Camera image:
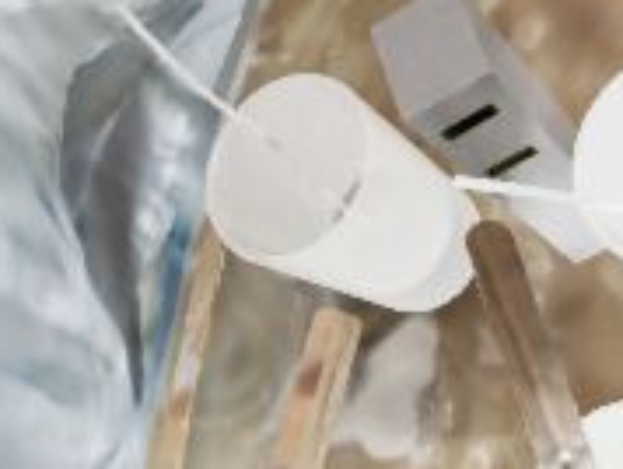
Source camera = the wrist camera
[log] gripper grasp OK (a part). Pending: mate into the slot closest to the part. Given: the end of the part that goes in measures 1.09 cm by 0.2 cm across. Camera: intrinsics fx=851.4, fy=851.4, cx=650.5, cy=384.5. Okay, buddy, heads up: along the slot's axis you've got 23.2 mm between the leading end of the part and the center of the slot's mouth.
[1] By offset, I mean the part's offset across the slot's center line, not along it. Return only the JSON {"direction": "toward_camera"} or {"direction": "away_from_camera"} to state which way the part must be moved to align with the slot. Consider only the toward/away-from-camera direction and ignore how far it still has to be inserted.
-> {"direction": "toward_camera"}

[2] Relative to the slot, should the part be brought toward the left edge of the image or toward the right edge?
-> It should be brought toward the right edge.

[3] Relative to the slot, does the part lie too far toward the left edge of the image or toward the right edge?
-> It lies too far toward the left edge.

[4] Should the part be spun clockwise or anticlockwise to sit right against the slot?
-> anticlockwise

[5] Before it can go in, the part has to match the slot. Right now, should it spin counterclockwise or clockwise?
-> counterclockwise
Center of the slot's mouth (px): (469, 122)
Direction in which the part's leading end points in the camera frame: [-0.35, -0.89, 0.29]
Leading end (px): (482, 222)
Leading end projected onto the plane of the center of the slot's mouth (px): (451, 140)
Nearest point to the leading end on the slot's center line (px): (501, 205)
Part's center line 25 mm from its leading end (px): (515, 317)
